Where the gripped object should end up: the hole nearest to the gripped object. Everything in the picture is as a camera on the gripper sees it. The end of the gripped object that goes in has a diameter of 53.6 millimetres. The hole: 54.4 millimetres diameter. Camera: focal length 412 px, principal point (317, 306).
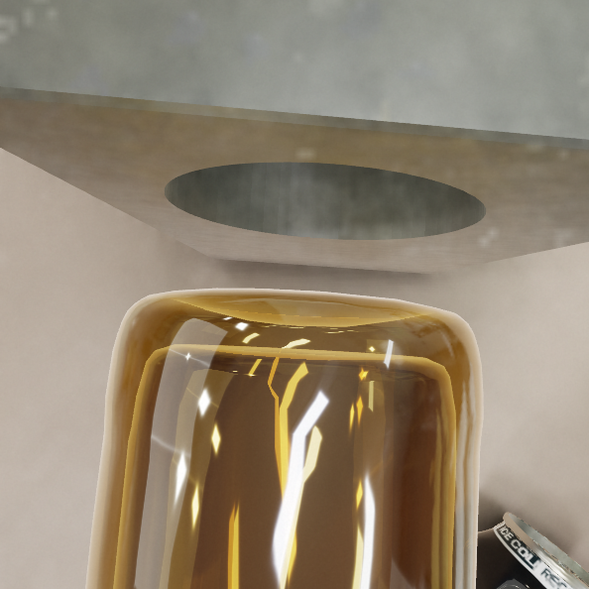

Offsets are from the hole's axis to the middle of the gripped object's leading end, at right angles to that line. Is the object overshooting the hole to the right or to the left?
left
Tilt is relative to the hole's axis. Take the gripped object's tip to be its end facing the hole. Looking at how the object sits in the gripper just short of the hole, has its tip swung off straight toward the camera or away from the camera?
Its tip has swung 6° away from the camera.
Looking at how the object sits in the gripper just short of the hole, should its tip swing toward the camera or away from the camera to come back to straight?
Its tip should swing 6° toward the camera.
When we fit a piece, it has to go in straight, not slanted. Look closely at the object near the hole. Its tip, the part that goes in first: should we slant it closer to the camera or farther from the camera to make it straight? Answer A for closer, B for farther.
A
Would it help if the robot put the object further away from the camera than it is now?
Yes
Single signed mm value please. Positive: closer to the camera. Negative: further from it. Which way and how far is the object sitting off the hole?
9
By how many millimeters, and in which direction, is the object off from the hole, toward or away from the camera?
9 mm toward the camera
